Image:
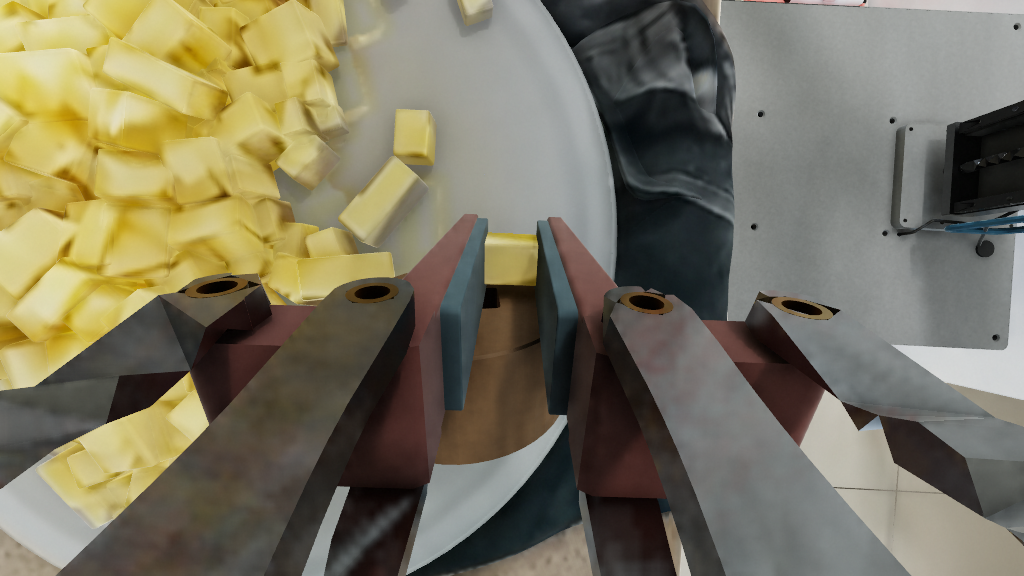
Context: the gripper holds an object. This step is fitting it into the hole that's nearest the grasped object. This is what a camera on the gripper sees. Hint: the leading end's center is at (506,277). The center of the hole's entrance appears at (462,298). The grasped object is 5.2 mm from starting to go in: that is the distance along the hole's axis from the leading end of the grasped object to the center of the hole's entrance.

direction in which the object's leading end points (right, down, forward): [-0.08, 0.93, 0.37]
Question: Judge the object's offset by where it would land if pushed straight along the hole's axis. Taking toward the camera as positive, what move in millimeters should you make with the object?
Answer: 2.2 mm
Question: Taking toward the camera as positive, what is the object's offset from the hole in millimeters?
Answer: -2.2 mm
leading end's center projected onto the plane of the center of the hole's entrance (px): (507,294)
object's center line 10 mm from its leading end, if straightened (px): (506,244)
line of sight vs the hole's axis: 66°
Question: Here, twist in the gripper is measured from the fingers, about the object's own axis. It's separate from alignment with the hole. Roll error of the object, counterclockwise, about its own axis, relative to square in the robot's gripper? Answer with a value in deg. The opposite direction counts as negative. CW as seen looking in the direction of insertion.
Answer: 7
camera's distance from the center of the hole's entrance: 10.9 cm
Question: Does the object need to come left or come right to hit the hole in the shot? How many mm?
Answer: Left, 13.2 mm
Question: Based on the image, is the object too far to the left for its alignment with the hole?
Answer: No
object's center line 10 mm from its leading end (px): (509,244)
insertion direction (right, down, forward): [0.00, 0.92, 0.39]
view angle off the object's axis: 70°
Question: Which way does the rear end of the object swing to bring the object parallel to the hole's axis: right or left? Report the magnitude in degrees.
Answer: left, 5°
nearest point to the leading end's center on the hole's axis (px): (461,282)
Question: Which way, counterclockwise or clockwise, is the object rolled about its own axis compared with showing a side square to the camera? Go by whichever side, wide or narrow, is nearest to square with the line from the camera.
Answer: counterclockwise
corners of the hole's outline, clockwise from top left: (427,290), (496,287), (500,307), (422,312)
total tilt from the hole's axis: 5°
